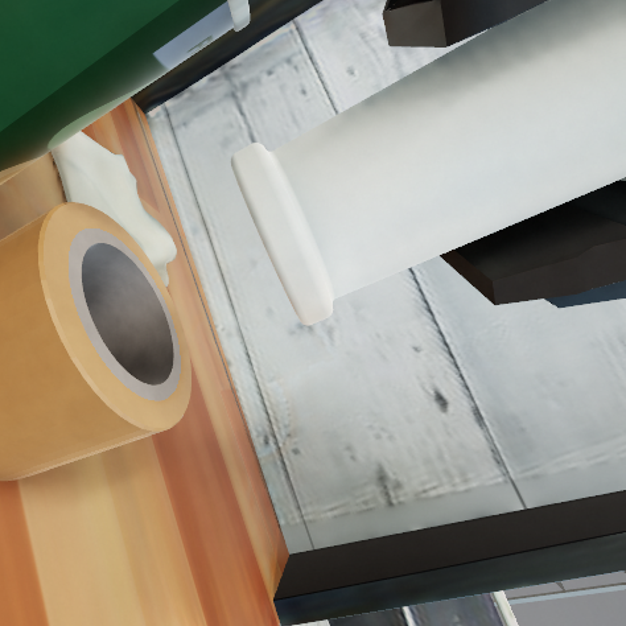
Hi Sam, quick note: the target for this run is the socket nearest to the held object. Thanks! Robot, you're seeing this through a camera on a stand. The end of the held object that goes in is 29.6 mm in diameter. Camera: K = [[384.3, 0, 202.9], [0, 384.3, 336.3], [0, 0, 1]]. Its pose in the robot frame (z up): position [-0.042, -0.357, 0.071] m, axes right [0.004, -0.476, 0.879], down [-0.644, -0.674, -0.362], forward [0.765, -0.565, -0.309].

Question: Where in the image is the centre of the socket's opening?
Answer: (134, 313)
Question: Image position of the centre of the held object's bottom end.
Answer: (267, 245)
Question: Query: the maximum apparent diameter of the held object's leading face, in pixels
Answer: 186
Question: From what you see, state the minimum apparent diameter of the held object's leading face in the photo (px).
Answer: 7
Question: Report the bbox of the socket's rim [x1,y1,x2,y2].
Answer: [81, 243, 173, 385]
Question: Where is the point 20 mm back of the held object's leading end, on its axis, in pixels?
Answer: (391, 184)
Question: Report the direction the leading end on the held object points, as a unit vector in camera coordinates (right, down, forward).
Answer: [-0.88, 0.38, 0.28]
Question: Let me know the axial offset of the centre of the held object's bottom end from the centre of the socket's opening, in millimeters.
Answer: 29.8
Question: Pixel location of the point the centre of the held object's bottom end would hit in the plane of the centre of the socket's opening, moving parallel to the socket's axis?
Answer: (120, 314)
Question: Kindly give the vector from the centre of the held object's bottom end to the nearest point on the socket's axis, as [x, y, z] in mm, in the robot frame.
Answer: [4.3, -3.4, 0.0]
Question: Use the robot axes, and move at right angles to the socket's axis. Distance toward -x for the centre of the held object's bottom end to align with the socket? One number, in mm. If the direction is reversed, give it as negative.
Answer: -4.3
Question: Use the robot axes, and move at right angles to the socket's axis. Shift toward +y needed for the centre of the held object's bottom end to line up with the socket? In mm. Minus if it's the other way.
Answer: -3.4
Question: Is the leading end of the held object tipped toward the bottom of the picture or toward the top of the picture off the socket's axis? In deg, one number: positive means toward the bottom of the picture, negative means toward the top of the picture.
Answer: +1
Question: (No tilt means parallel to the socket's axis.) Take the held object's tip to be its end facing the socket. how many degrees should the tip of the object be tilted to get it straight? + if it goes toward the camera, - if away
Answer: -2°
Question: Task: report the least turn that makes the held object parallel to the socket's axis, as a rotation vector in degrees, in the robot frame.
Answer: [0, -2, 0]
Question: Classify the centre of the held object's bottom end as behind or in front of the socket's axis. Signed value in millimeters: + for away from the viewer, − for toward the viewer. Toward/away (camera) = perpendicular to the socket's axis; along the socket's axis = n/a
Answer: -5.4
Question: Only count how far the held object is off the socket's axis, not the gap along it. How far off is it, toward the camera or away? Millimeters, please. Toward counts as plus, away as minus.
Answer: +5.4 mm
